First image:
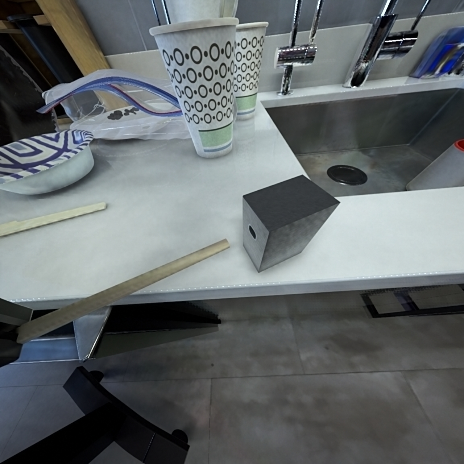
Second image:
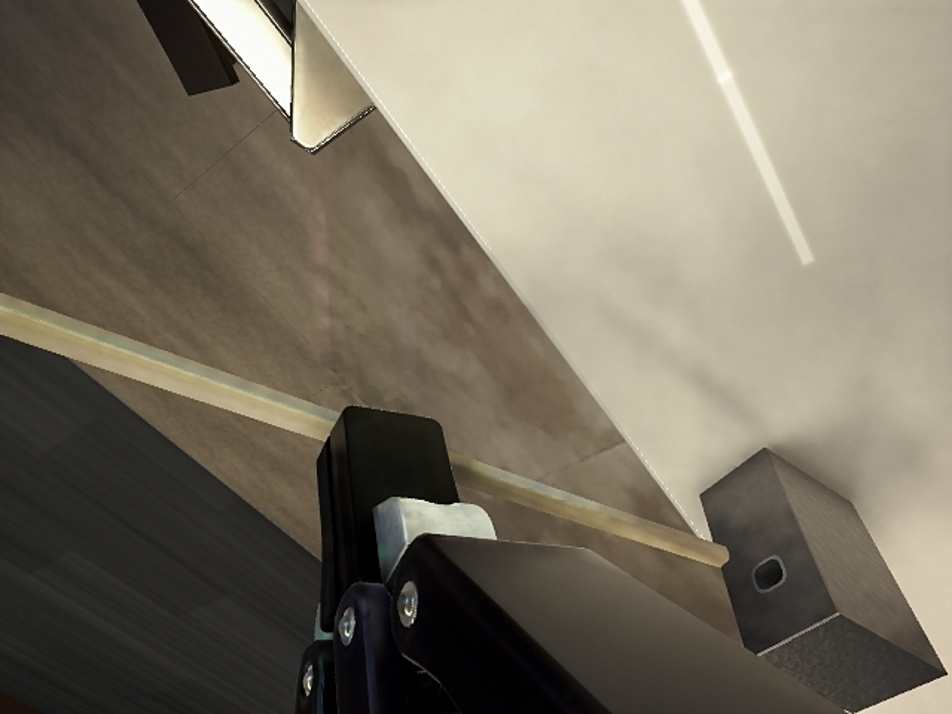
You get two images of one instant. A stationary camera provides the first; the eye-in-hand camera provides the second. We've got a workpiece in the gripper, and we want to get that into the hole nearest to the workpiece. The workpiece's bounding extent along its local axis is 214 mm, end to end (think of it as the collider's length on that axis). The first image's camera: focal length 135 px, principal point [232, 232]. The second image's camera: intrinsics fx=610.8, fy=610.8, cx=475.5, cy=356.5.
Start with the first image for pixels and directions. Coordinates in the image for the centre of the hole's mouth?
[252, 232]
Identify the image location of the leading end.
[227, 243]
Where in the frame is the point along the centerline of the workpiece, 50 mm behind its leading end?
[127, 286]
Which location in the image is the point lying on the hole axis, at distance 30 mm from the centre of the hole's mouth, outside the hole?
[204, 251]
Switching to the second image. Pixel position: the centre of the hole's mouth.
[768, 574]
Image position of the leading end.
[721, 556]
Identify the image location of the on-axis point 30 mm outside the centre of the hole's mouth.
[684, 527]
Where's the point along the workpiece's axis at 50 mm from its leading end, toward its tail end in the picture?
[557, 500]
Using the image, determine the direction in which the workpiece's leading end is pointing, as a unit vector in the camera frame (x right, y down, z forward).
[0.88, 0.36, 0.31]
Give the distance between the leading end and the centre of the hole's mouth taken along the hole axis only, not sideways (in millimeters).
16.5 mm
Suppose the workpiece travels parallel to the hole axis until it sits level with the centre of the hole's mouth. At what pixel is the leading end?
[766, 581]
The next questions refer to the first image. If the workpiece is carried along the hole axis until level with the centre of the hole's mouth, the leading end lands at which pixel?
[253, 232]
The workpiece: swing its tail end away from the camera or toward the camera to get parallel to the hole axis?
away
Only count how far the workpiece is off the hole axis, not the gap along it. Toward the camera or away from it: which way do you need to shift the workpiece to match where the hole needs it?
Away
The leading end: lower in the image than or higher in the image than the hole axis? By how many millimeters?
lower, 0.4 mm
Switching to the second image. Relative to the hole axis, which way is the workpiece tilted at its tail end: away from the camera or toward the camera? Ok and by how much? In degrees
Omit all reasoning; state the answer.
toward, 2 degrees
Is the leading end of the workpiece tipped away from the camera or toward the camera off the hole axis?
away
